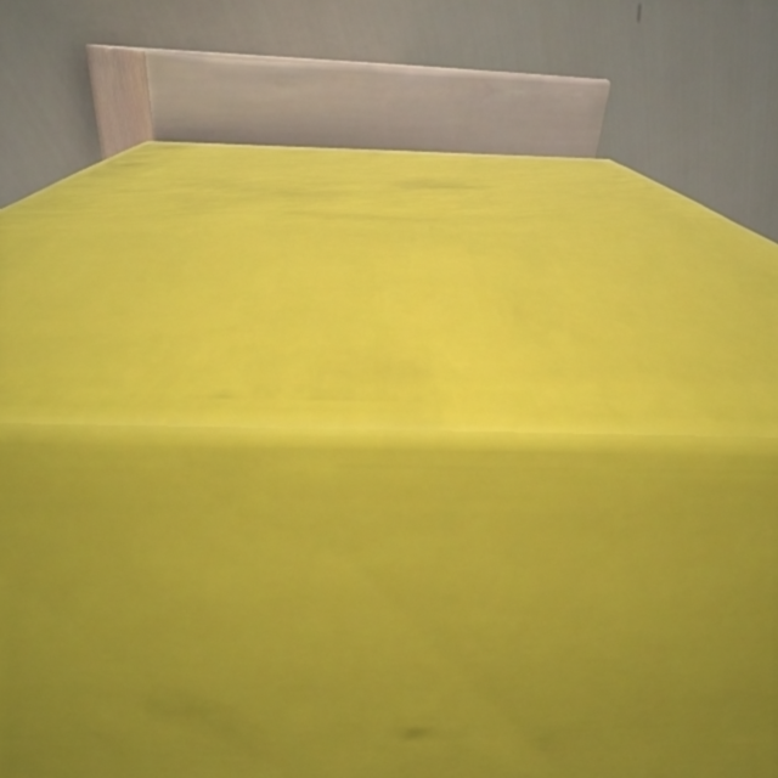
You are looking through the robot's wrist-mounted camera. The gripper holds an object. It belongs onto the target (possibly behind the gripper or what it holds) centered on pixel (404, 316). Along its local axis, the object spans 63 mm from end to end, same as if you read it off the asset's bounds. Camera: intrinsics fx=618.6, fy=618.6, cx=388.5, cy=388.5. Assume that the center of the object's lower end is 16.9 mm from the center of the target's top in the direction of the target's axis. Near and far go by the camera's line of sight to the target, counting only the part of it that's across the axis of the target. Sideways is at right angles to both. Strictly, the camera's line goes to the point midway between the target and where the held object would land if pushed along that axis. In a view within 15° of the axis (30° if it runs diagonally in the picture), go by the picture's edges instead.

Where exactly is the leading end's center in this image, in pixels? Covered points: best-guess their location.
[374, 360]
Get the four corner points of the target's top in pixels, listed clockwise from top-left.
[141, 47], [616, 78], [538, 453], [197, 549]
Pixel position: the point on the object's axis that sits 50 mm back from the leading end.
[381, 651]
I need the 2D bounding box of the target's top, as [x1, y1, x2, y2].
[141, 47, 616, 549]
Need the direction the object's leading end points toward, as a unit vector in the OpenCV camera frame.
[-0.03, -0.49, 0.87]
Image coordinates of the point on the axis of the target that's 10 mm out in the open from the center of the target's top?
[433, 337]
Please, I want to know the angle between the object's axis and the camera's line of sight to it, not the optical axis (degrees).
27°
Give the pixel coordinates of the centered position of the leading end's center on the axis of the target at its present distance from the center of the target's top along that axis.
[456, 353]
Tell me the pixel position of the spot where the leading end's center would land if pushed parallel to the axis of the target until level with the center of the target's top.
[329, 320]
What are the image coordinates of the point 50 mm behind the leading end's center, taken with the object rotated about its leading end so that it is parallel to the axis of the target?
[635, 593]
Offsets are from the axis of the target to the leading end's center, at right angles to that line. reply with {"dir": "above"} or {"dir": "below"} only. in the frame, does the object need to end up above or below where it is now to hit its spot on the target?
{"dir": "above"}
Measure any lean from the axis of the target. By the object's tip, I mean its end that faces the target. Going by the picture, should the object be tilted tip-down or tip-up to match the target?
tip-down
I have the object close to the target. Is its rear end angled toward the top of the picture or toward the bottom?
Bottom
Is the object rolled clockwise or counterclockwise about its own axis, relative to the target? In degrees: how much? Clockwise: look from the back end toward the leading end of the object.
Counterclockwise, 1°
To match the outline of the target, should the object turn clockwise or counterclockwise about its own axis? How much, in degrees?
Clockwise, 1°
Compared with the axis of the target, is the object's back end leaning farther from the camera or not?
No
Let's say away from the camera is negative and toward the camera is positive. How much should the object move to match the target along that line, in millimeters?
-11.9 mm
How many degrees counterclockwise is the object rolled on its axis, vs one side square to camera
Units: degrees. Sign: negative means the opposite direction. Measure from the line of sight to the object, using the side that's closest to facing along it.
-3
